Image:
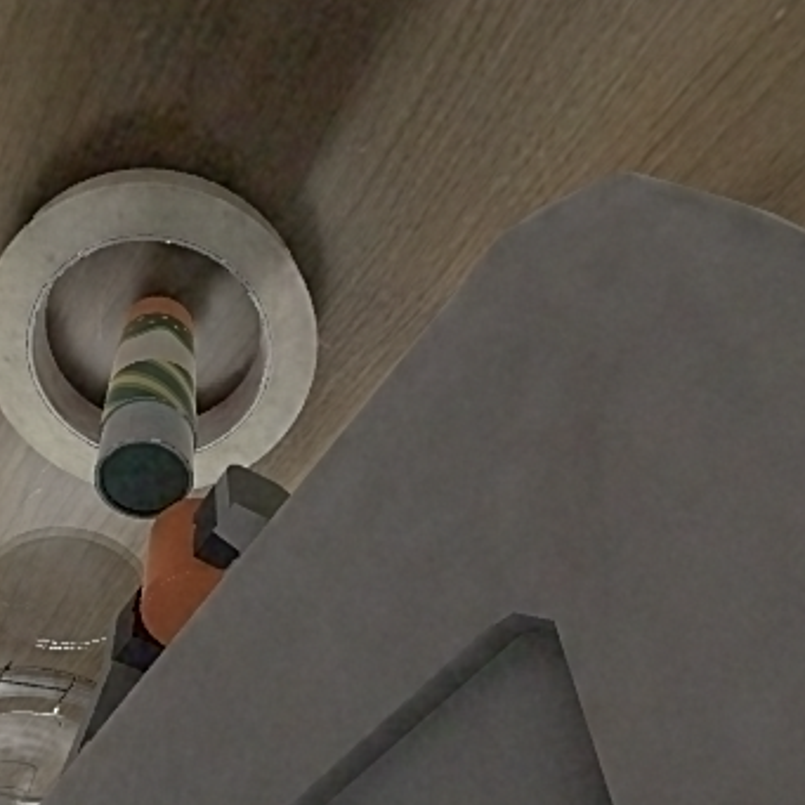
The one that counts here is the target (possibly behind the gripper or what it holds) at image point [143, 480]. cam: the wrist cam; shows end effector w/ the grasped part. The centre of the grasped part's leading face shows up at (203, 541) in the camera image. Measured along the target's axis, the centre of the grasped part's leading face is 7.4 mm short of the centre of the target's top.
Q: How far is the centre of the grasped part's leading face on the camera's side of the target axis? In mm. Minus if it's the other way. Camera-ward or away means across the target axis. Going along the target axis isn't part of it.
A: -12.6
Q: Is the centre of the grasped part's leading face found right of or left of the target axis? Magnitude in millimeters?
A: 14.9 mm right
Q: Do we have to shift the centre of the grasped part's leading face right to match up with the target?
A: no
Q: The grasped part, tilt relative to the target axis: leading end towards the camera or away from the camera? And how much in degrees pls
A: 2° away
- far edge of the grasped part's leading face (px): (201, 583)
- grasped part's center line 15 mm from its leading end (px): (202, 583)
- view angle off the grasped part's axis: 39°
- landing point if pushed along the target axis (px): (202, 522)
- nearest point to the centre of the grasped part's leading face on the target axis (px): (142, 499)
